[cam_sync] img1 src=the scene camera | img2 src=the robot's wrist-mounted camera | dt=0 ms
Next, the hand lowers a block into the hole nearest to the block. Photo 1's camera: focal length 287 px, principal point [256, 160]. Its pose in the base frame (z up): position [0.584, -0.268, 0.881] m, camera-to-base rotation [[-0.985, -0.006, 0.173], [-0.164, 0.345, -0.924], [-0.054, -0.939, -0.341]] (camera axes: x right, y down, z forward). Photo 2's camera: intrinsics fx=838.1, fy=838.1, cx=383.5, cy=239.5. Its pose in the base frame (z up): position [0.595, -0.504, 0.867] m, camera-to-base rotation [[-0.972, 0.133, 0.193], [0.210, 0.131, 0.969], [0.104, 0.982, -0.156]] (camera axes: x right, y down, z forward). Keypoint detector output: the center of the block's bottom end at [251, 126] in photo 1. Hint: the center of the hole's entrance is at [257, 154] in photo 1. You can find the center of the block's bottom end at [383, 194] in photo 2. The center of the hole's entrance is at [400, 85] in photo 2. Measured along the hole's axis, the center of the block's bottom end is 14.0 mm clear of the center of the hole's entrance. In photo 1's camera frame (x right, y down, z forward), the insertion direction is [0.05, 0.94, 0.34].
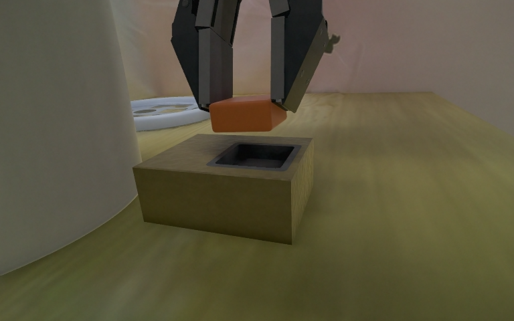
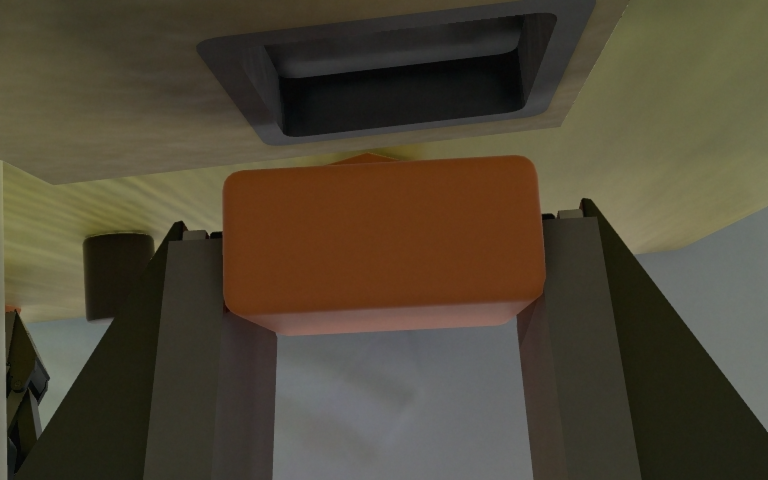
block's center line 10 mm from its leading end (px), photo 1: [249, 107]
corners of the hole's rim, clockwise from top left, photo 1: [213, 163], [239, 143], [295, 146], [280, 168]
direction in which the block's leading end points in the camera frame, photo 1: [0.10, 0.95, 0.30]
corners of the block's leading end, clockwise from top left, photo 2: [218, 166], [537, 148], [504, 215], [272, 228]
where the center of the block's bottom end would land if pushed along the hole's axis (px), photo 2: [371, 77]
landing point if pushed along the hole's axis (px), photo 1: [253, 152]

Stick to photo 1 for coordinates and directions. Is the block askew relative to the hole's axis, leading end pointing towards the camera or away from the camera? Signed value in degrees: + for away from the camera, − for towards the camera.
-3

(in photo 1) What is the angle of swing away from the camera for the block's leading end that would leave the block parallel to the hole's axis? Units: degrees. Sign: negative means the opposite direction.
3

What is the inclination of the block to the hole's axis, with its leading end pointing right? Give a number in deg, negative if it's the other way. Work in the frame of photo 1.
2

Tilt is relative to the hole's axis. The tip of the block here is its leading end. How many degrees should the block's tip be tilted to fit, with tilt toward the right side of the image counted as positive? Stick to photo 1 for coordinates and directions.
-2°

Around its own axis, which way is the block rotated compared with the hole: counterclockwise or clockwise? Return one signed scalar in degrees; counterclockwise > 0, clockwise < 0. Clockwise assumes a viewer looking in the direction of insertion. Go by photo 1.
-1

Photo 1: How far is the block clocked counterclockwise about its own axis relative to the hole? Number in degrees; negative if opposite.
-1

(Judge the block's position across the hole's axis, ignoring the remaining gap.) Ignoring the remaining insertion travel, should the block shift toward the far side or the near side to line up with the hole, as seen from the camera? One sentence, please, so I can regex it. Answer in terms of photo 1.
It should shift toward the near side.

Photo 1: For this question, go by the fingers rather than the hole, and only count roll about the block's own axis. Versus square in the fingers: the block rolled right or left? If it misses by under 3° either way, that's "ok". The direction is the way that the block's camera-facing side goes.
ok

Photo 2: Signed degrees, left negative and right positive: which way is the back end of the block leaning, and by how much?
-3°

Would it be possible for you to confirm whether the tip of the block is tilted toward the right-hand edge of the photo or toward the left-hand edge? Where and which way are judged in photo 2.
It is tilted toward the right-hand edge.

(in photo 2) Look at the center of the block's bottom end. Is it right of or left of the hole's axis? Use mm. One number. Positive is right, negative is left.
-3.4

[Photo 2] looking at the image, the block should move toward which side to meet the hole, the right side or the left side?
the right side
